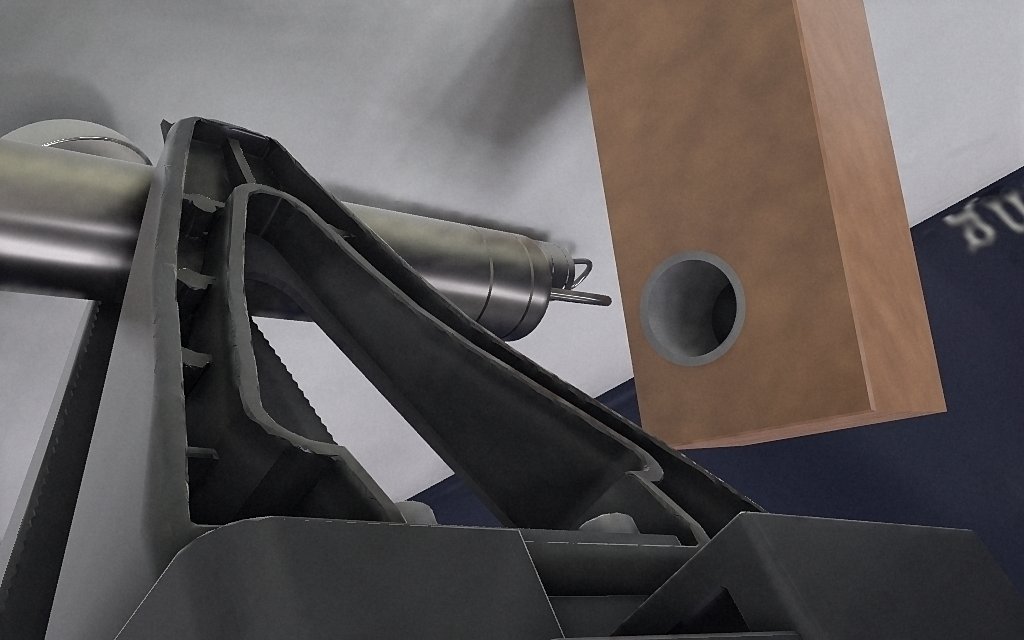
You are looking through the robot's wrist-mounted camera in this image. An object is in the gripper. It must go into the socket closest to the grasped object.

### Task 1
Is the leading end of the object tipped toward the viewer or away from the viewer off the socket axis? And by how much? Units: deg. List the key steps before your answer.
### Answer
Leading end at (596, 300)
50 mm back along its center line: (321, 259)
If it were straight, that would be at (383, 268)
The difference has a component of 68.8 px away from the viewer
At about 6.31 px/mm, that's 68.8 / 6.31 = 10.9 mm
Its rear end leans asin(10.9 / 50) = 13° that way, so its leading end points toward the viewer
Final answer: 13° toward
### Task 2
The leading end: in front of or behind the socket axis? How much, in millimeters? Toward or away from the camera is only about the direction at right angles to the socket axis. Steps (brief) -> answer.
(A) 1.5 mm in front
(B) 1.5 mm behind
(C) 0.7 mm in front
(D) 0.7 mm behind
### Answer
Leading end at (596, 300), socket at (691, 308)
Gap along the axis ≈ 31.4 mm
Pushed straight in, it lands at (686, 314)
Its miss has a component of 3.6 px away from the viewer
Scale that way ≈ 5.29 px/mm
Offset = 3.6 / 5.29 = 0.7 mm
Final answer: D
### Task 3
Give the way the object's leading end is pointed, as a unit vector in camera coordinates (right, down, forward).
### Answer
[0.72, 0.09, 0.69]
